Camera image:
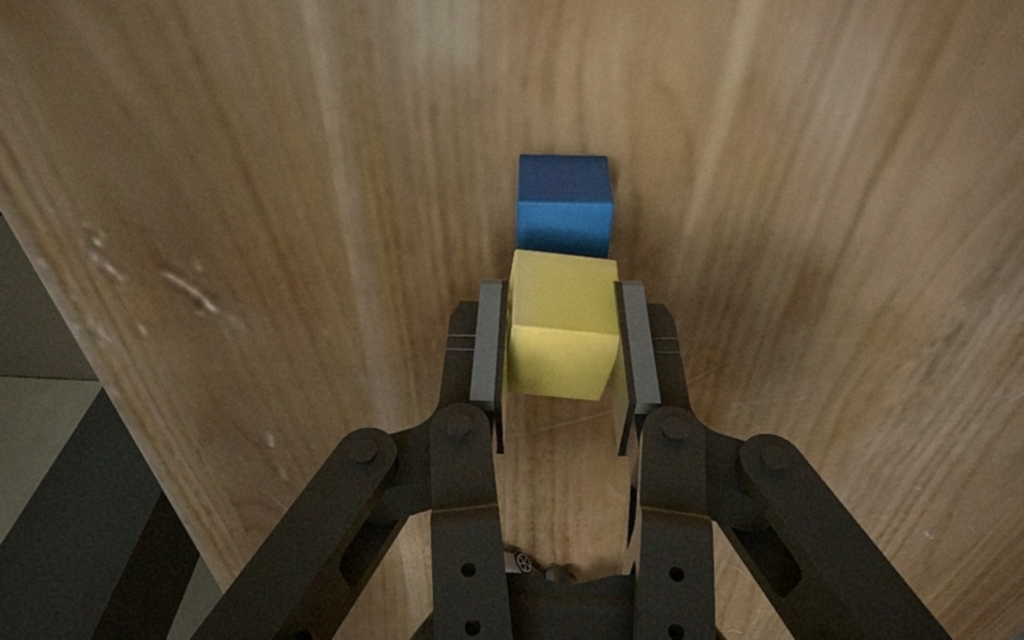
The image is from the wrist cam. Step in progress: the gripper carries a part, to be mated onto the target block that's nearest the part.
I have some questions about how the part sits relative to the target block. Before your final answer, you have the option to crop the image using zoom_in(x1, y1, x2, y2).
zoom_in(440, 130, 690, 380)
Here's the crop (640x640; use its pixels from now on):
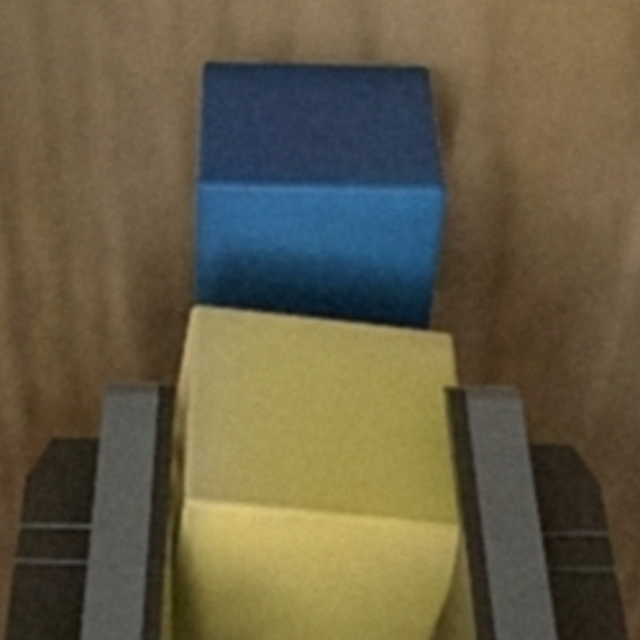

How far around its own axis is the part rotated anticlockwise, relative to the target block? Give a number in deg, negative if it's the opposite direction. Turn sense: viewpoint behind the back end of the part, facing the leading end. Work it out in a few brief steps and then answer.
Across its leading end, its midline runs from (176, 393) to (423, 420)
Matched to the target block, that would run from (175, 403) to (426, 409)
So it's rolled about 7° clockwise
Answer: -7

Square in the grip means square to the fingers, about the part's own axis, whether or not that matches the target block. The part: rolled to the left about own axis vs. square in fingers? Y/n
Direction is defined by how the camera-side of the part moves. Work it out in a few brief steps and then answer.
Across its leading end, its midline runs from (176, 393) to (423, 420)
Square in the fingers, that would run from (175, 405) to (426, 408)
So it's rolled about 8° to the right
Answer: No

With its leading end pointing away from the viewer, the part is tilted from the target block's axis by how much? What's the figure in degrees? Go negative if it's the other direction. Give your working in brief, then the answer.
Leading end at (300, 406)
20 mm back along its center line: (303, 557)
If it were straight, that would be at (303, 542)
The difference has a component of 16.2 px away from the viewer
At about 7.49 px/mm, that's 16.2 / 7.49 = 2.2 mm
Its back end leans asin(2.2 / 20) = 6° that way, so its leading end points toward the viewer
Answer: -6

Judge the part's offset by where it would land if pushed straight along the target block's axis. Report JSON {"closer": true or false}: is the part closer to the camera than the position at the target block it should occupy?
{"closer": false}

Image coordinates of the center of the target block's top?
(314, 288)

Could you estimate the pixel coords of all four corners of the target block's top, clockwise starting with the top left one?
(194, 182), (449, 188), (423, 385), (191, 378)

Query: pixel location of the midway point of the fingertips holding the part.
(307, 496)

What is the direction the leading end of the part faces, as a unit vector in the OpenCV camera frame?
[0.03, -0.75, 0.66]

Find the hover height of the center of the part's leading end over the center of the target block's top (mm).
11.2 mm

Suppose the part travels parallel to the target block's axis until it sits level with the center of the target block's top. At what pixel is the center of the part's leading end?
(299, 340)
